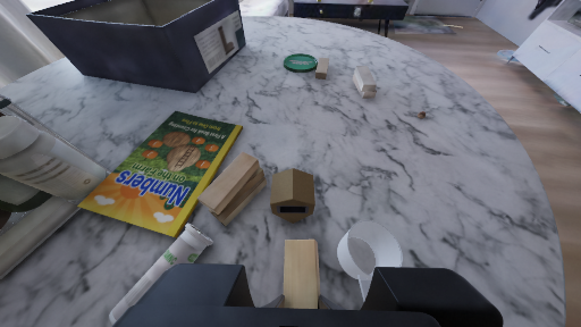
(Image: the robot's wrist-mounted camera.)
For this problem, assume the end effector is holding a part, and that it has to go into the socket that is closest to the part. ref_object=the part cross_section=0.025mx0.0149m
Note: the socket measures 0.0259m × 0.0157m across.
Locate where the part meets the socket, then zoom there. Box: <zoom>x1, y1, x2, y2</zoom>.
<zoom>190, 127, 390, 327</zoom>
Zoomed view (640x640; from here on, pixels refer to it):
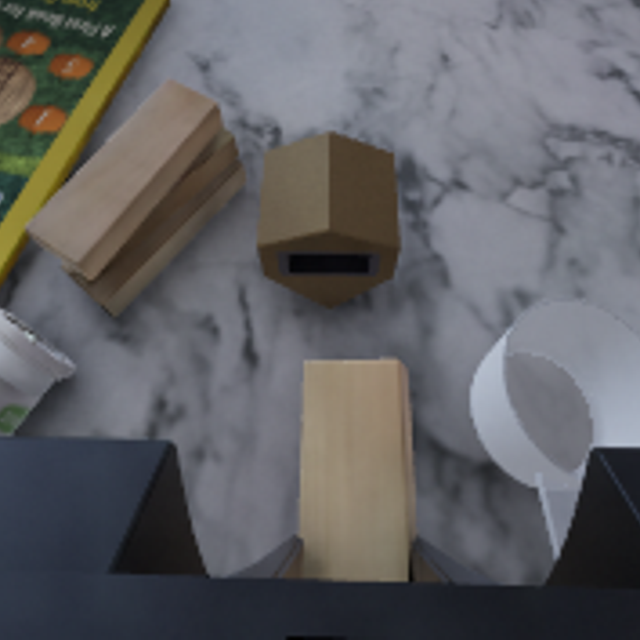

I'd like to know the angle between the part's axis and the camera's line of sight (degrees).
82°

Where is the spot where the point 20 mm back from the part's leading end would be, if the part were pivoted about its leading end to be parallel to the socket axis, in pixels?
[358, 452]

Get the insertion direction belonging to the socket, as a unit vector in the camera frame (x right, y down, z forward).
[0.02, -0.81, 0.59]

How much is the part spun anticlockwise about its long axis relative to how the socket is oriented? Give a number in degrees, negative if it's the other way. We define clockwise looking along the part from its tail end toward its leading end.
15

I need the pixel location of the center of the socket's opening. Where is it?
[328, 264]

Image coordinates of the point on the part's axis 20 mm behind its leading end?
[358, 453]

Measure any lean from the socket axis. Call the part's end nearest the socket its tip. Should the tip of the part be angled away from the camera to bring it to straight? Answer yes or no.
yes

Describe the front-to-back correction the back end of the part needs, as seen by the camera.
Leaning toward the camera

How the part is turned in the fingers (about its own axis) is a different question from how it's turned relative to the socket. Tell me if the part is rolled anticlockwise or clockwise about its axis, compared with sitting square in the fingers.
anticlockwise

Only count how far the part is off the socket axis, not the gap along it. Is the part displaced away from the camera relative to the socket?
No

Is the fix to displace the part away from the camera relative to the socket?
Yes

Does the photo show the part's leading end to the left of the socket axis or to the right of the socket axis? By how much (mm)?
right, 8.0 mm

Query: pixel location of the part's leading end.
[356, 364]

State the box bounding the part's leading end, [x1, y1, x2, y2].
[303, 358, 408, 369]

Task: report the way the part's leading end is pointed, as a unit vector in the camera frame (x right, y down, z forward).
[0.02, -0.85, 0.52]

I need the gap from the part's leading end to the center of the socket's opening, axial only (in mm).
32.3 mm

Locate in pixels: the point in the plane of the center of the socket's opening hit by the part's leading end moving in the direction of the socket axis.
[354, 247]
